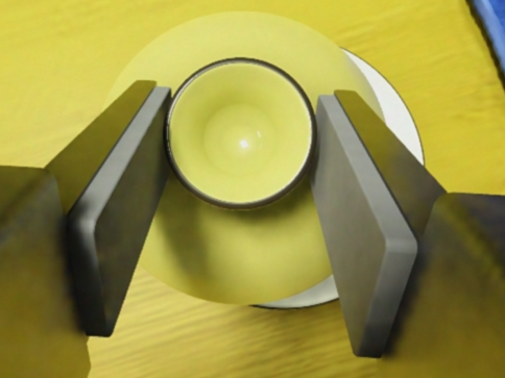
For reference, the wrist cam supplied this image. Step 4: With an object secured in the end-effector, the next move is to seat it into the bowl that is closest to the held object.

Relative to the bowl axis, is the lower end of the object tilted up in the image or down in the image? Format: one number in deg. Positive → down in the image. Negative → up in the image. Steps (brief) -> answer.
Lower end at (239, 155)
30 mm back along its center line: (239, 134)
If it were straight, that would be at (237, 110)
The difference has a component of 22.7 px down in the image
At about 5.05 px/mm, that's 22.7 / 5.05 = 4.5 mm
Its tail end leans asin(4.5 / 30) = 9° that way, so its lower end points up in the image
So: -9

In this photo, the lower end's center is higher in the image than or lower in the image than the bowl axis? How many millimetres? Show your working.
Lower end at (239, 155), bowl at (279, 161)
Gap along the axis ≈ 25.4 mm
Pushed straight in, it lands at (239, 177)
Its miss has a component of 14.9 px down in the image
Scale that way ≈ 3.05 px/mm
Offset = 14.9 / 3.05 = 4.9 mm
So: 4.9 mm lower

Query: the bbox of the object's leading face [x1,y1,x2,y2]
[95, 13, 388, 303]

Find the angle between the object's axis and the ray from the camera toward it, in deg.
8

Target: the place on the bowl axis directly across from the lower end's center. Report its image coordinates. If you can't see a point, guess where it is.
(287, 136)

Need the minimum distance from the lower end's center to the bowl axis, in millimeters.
13.5
